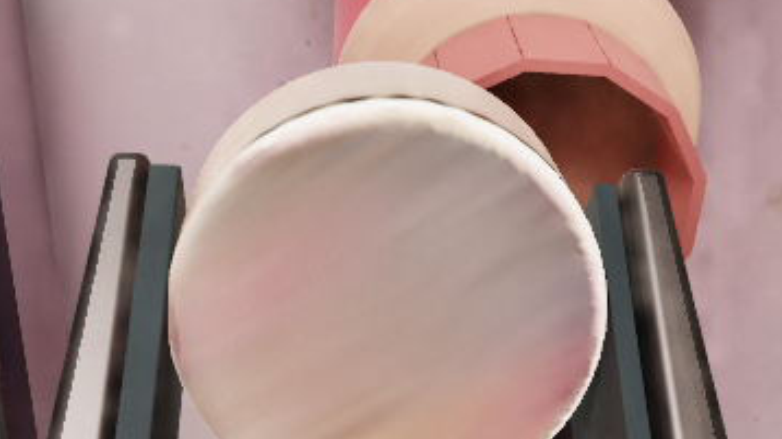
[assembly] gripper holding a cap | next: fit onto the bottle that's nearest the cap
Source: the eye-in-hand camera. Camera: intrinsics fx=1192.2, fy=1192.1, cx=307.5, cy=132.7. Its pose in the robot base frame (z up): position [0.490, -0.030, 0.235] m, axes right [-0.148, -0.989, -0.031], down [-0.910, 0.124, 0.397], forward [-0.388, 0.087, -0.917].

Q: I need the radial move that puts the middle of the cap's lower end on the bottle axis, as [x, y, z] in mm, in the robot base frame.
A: [-1.1, -18.8, 0.0]
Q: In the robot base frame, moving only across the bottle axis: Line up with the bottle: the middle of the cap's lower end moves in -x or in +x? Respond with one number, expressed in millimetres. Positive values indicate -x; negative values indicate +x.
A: 1
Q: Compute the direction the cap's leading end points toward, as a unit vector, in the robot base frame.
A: [-0.11, 0.04, -0.99]
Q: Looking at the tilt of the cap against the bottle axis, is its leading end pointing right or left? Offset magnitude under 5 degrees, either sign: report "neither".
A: neither
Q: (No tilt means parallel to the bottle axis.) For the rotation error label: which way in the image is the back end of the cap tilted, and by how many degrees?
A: Right, 2.4°
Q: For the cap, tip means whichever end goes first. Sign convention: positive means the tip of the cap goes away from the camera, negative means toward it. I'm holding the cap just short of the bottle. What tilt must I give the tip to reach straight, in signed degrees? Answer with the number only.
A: -5.9
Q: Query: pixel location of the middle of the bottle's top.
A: (545, 207)
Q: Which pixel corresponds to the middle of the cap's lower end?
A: (377, 244)
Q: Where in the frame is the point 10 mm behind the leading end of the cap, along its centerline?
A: (381, 282)
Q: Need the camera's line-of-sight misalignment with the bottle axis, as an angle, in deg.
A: 28.3
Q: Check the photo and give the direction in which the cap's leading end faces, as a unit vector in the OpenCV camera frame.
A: [0.01, -0.29, 0.96]
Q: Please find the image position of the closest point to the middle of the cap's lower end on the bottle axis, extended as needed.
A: (554, 232)
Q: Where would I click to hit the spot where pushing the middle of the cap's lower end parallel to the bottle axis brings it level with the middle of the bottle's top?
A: (376, 218)
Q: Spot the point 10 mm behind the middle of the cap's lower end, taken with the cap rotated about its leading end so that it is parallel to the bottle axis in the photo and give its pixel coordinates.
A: (379, 292)
